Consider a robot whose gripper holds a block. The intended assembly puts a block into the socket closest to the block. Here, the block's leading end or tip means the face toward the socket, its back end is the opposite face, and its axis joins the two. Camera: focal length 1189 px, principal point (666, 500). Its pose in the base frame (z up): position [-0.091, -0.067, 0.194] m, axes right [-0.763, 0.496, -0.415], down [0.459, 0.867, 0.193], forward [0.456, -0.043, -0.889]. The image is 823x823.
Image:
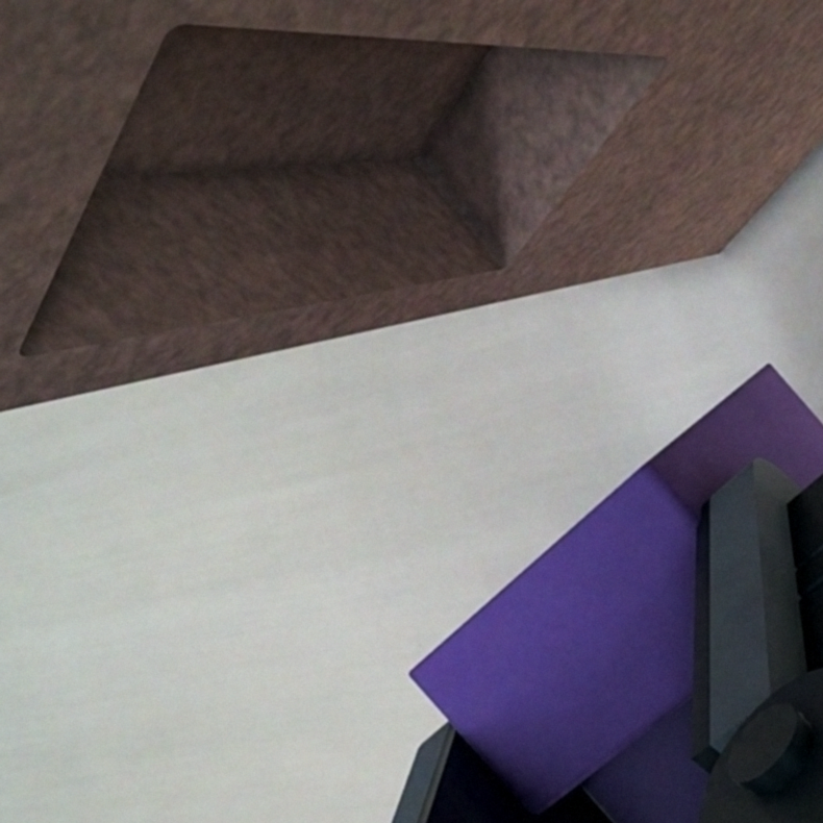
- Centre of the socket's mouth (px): (392, 184)
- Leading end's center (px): (618, 491)
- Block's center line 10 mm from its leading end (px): (677, 557)
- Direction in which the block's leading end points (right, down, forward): [-0.66, -0.75, -0.02]
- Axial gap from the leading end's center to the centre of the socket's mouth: 31.4 mm
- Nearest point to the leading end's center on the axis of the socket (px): (601, 444)
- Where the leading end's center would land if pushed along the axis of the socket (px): (451, 282)
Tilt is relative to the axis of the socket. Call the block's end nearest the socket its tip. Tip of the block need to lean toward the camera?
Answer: No
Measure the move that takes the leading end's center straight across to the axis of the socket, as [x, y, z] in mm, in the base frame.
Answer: [-13.9, -2.5, 23.8]
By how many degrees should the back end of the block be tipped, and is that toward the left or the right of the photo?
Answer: 2°, toward the left.
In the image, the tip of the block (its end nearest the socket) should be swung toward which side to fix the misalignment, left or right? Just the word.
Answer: right
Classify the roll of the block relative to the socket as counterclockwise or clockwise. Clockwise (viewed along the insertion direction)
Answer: Clockwise
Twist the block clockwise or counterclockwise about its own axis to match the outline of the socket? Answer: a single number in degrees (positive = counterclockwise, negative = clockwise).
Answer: 13
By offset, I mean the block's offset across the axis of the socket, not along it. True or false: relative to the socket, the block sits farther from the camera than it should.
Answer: True
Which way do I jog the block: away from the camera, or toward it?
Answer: toward
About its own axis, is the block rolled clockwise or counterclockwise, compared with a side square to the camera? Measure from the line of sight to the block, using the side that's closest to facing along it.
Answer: Counterclockwise
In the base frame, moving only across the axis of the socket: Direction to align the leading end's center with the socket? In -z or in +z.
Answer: +z
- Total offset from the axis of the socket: 27.7 mm
